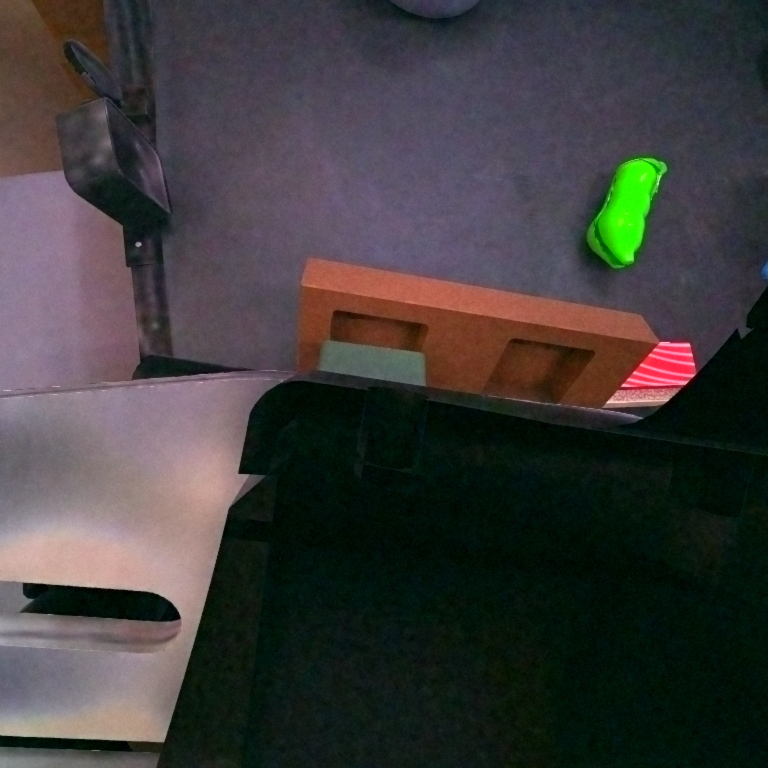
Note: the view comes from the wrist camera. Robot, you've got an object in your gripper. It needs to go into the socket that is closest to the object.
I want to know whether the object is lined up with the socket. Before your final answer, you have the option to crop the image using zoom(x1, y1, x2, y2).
zoom(250, 260, 460, 470)
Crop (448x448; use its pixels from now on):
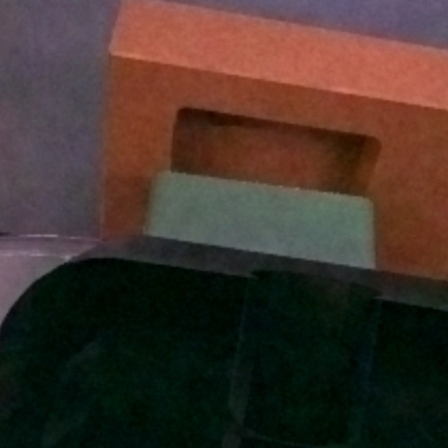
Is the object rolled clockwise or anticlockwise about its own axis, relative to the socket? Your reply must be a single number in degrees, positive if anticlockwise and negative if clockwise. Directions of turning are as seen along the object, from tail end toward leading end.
1.9
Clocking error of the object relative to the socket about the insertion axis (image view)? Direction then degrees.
CCW 1.9 deg
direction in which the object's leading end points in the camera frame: [0.04, -0.79, 0.62]
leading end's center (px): [252, 252]
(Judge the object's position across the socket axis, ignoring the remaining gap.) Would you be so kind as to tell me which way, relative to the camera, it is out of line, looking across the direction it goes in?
Toward the camera
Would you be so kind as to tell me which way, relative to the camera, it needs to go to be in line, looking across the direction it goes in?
Away from the camera
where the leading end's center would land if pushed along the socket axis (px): [255, 191]
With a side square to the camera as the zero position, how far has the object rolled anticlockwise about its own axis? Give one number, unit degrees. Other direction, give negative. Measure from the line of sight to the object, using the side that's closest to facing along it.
-4.2
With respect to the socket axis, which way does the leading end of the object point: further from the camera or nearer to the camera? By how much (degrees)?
5.7 deg nearer
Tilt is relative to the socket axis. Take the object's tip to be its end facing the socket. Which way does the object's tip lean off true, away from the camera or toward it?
Toward
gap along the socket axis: 17 mm
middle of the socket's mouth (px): [264, 199]
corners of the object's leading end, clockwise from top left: [153, 167], [375, 197], [332, 320], [147, 299]
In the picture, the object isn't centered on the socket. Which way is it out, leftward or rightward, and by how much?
Leftward, 2 mm
